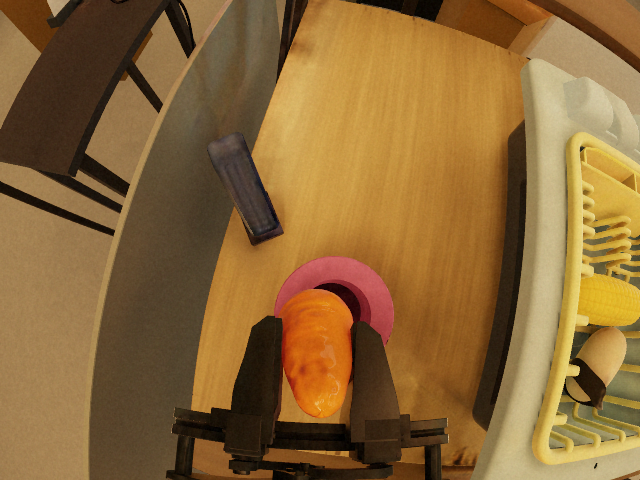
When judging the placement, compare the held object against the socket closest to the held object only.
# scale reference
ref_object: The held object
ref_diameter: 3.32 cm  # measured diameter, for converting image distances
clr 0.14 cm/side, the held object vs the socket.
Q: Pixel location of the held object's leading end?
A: (314, 319)
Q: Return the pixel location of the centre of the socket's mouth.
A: (334, 316)
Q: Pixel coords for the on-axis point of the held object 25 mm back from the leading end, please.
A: (316, 350)
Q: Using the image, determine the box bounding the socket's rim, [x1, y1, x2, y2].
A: [297, 279, 371, 352]
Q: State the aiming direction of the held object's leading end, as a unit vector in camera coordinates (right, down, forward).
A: [-0.05, -0.25, 0.97]
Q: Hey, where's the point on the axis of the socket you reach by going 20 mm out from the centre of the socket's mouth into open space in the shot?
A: (337, 318)
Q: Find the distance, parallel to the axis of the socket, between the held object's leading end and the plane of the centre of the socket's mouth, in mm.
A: Unclear when looking along the axis: roughly 0 to 13 mm. A look from the side would help.
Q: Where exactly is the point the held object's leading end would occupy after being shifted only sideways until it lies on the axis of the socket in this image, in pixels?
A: (336, 317)
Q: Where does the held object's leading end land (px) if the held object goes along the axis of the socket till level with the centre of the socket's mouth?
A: (314, 318)
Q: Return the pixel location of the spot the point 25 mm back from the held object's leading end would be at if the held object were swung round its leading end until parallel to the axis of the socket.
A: (314, 323)
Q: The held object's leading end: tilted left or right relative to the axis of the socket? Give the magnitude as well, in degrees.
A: 2 degrees left
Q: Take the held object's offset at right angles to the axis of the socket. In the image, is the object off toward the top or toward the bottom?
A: Bottom
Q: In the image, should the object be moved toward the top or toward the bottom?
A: Top
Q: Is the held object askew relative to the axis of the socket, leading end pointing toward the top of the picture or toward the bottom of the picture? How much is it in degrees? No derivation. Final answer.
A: 25 degrees up
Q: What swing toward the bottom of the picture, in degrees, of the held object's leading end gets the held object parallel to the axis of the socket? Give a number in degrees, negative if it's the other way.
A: 25
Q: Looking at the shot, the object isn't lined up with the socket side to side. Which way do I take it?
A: Right
